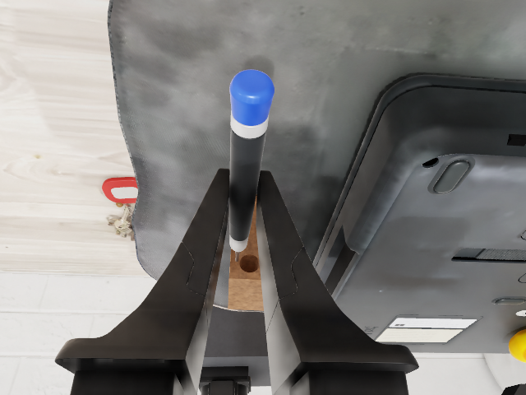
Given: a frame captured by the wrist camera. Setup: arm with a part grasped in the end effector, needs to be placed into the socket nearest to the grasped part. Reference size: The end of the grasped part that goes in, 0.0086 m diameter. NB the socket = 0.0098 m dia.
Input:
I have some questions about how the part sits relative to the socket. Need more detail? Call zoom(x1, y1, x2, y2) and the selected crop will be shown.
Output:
zoom(190, 210, 290, 310)
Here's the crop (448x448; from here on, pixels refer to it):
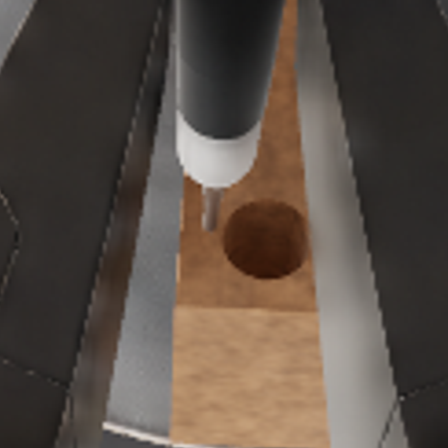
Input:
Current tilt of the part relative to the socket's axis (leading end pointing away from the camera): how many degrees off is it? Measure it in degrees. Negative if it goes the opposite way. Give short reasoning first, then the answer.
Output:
If it were straight, the part would be seen about 28° from end-on
It's seen about 24° from end-on
Its back end leans 28 - 24 = 4° closer to the camera, so its leading end points farther from the camera
=> 4
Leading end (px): [209, 232]
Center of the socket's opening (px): [267, 239]
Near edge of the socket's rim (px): [264, 279]
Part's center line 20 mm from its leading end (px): [217, 148]
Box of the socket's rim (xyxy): [222, 199, 311, 279]
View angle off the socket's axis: 28°
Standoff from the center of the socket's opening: 1.1 mm
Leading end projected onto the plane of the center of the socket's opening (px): [209, 237]
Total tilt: 4°
